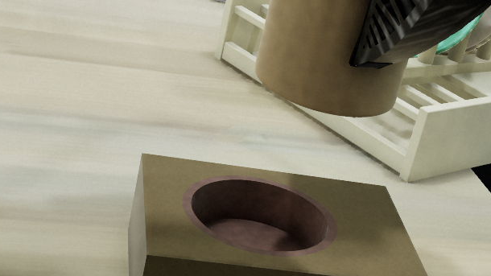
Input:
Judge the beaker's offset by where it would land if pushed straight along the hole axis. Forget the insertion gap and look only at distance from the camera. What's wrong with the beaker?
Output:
Too far from the camera.
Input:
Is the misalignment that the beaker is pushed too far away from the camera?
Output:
Yes
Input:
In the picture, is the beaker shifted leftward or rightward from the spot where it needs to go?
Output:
It's shifted rightward.
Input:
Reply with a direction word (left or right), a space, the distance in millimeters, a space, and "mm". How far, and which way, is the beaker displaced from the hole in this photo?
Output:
right 12.8 mm
